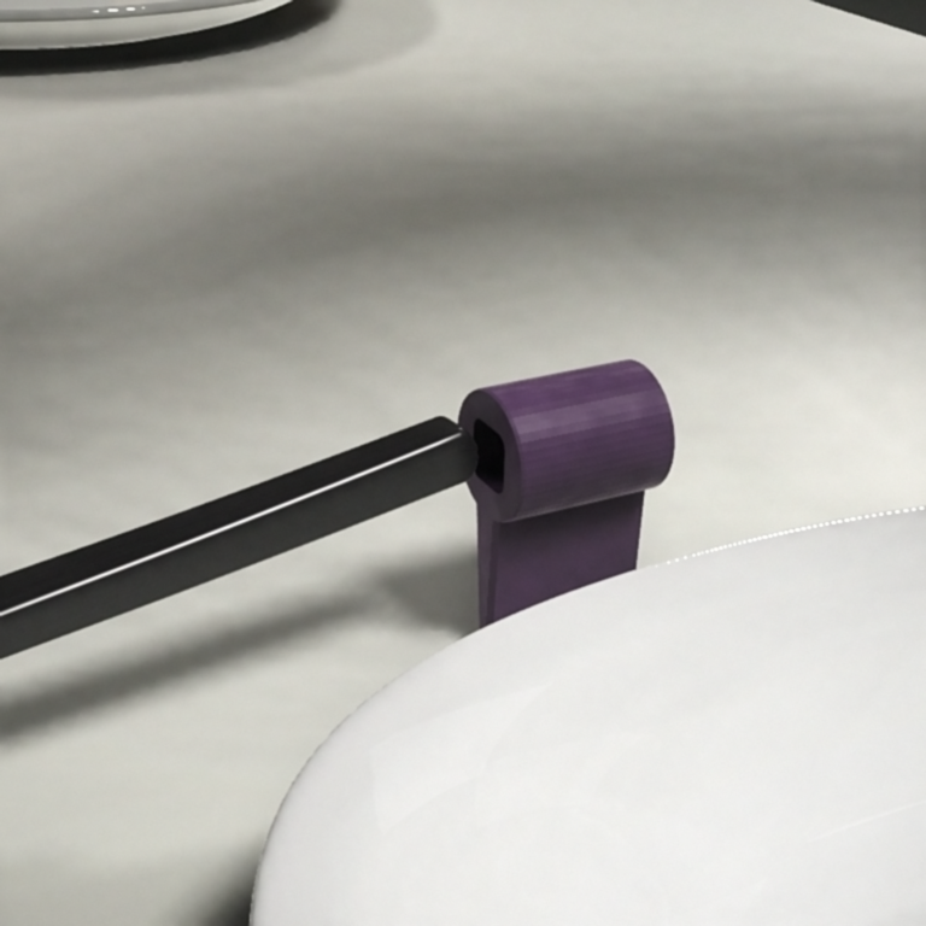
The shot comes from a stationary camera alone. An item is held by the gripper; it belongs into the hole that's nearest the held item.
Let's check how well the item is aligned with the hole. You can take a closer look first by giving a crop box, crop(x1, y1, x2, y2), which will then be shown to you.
crop(260, 250, 590, 580)
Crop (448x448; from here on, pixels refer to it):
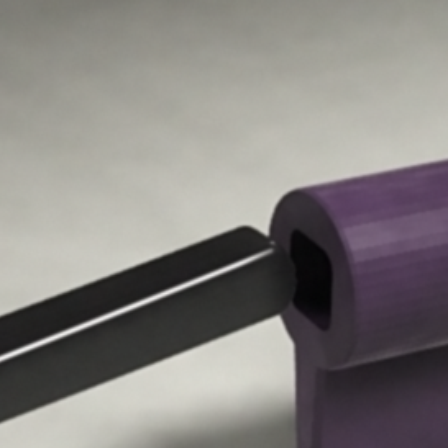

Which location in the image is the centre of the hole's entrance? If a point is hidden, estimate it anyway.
(310, 280)

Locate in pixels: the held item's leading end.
(280, 262)

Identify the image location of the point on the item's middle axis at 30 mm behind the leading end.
(57, 346)

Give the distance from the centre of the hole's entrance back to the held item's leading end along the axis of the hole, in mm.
3.4 mm

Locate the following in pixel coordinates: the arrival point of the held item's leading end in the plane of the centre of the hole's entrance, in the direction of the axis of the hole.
(306, 257)

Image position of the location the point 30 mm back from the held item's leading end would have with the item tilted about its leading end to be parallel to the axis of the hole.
(48, 310)

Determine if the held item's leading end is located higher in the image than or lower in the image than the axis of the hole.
Higher

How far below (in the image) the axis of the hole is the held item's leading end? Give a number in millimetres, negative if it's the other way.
-2.8

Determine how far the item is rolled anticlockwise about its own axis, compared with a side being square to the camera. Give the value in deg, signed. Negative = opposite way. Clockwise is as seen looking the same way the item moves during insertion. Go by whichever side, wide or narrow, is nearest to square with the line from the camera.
-31
